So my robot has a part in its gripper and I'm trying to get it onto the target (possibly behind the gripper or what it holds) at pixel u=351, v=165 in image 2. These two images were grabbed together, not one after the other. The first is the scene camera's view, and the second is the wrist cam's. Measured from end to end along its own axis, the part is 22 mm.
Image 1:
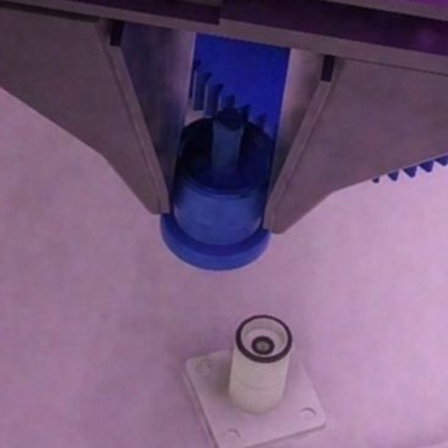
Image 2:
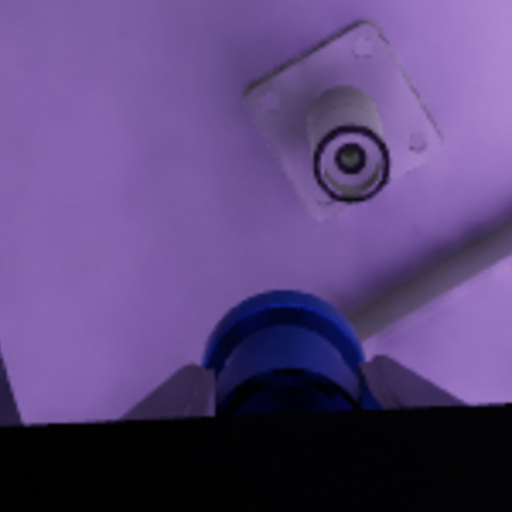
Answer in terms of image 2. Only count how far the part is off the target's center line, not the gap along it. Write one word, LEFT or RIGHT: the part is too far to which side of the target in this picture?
LEFT
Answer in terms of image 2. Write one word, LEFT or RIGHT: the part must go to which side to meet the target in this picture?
RIGHT
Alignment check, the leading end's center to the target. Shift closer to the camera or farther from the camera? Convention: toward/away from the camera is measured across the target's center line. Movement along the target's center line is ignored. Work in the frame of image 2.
closer
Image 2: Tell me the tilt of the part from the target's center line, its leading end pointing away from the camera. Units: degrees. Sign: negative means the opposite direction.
0
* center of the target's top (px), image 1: (264, 337)
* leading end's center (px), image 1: (216, 227)
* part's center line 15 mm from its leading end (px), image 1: (224, 155)
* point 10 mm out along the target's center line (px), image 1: (270, 298)
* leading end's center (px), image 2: (283, 371)
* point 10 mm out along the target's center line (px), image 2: (357, 198)
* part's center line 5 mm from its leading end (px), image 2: (285, 397)
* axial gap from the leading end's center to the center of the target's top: 33.4 mm
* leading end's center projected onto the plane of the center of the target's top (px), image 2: (276, 231)
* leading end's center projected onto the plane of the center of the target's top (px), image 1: (200, 366)
